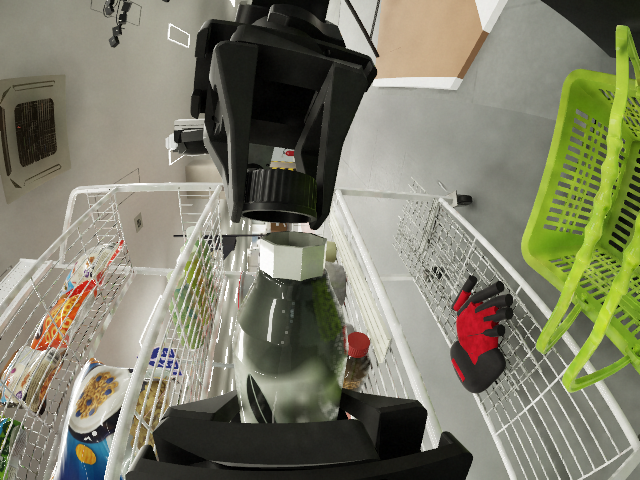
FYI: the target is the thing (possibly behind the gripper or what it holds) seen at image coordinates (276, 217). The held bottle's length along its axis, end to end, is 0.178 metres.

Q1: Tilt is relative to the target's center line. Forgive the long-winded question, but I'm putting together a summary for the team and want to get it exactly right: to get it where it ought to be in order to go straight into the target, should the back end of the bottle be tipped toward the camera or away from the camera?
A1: Toward

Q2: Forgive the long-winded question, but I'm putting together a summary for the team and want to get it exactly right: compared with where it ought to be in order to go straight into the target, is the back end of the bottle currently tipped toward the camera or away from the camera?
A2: Away

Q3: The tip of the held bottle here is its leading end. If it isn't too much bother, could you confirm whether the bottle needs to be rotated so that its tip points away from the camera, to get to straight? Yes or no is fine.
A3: Yes

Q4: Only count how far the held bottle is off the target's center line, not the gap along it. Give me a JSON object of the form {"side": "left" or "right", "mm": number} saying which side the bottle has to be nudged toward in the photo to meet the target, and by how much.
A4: {"side": "left", "mm": 7.5}
